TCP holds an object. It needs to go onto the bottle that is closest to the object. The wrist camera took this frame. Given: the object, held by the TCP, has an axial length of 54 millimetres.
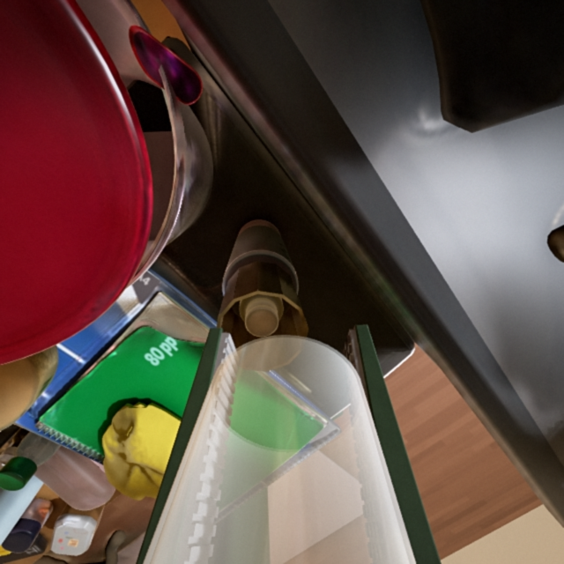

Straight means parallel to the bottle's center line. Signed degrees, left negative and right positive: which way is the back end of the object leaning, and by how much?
-7°
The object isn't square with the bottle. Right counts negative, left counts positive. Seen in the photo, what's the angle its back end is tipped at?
7°
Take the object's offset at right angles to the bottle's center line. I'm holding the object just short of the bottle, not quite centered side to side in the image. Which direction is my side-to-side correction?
Leftward.
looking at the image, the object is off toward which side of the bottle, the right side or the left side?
the right side
